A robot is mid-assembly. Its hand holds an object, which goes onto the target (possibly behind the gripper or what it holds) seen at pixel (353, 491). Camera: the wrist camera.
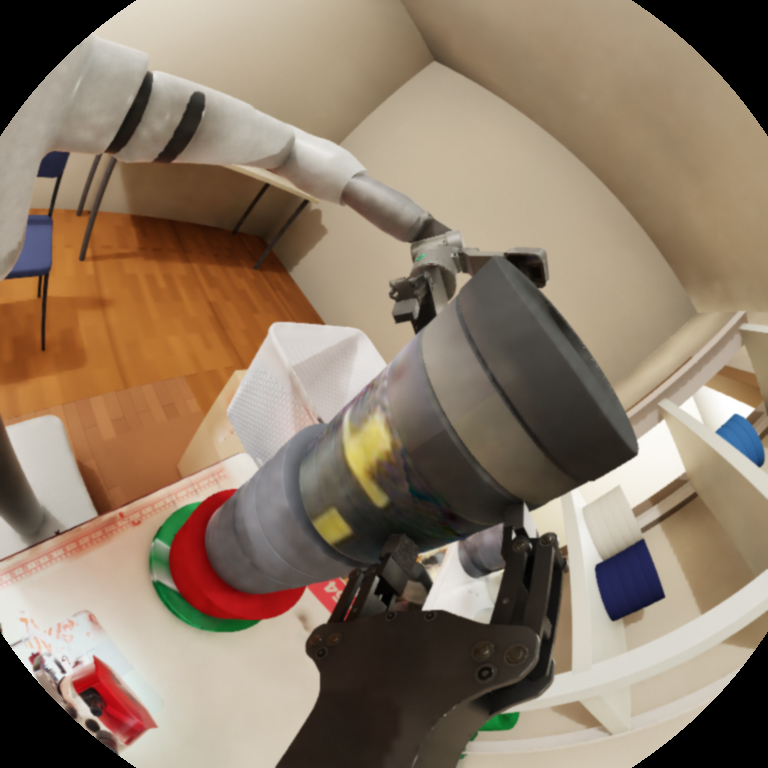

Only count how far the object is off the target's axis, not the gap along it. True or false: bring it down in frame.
False
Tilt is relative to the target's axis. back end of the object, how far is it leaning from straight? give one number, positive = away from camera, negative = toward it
-10°
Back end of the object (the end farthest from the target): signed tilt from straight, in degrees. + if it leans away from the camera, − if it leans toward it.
-10°
